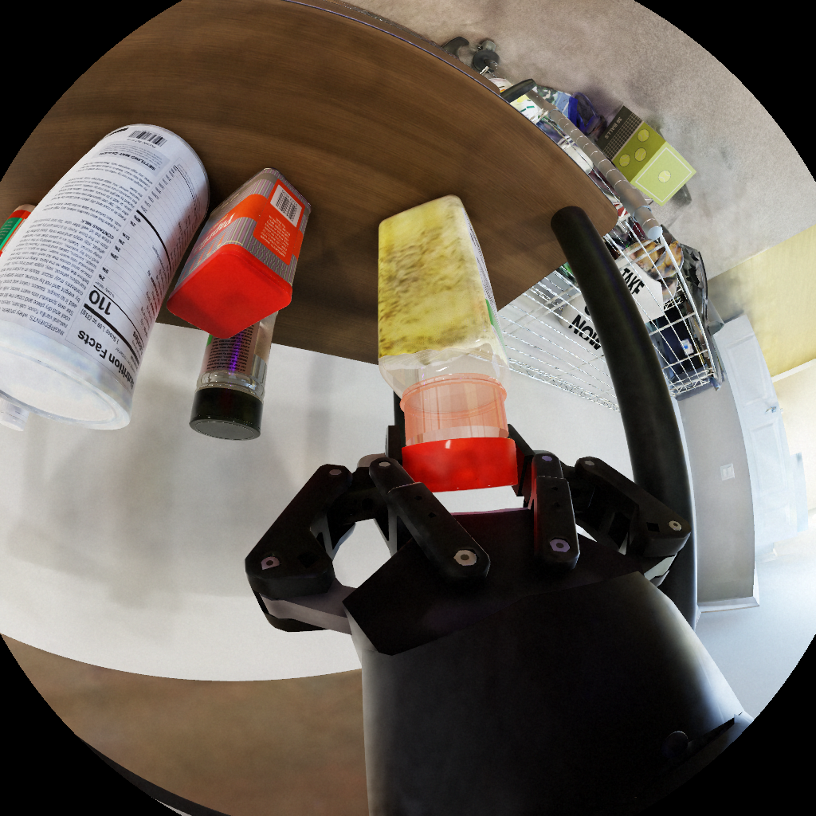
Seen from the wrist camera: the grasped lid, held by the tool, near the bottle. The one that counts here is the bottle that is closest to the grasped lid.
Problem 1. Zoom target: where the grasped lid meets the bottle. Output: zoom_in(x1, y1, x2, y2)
zoom_in(340, 330, 570, 560)
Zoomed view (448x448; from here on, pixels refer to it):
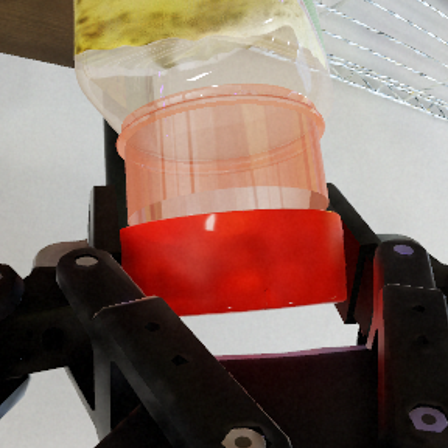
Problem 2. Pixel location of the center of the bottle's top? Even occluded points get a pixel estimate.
(221, 144)
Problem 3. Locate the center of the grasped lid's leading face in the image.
(226, 229)
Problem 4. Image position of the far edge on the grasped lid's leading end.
(228, 241)
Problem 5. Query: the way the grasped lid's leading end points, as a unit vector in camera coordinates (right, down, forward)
[-0.05, -0.96, 0.26]
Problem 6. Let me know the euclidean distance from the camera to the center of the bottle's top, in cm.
15.6 cm
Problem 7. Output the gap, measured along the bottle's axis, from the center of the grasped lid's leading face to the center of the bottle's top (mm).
21.0 mm
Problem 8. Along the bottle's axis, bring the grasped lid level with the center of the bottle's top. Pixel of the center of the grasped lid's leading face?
(218, 147)
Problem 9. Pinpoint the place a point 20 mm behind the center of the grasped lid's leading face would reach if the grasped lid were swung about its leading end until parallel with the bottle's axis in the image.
(233, 311)
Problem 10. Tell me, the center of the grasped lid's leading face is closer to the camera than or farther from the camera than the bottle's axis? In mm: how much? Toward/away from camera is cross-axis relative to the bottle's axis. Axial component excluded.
Farther, 2.1 mm
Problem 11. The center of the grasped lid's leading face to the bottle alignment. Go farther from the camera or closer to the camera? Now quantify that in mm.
Closer, 2.1 mm
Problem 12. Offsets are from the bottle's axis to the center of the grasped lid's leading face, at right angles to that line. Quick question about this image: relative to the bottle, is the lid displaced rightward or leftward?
It's displaced leftward.
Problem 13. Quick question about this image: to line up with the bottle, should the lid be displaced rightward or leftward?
It should be displaced rightward.
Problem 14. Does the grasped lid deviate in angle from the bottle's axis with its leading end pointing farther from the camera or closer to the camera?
Closer
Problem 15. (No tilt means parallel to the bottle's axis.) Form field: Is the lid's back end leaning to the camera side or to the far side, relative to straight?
The back end leans 5° to the far side.
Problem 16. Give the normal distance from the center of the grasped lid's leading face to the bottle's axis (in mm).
2.3 mm
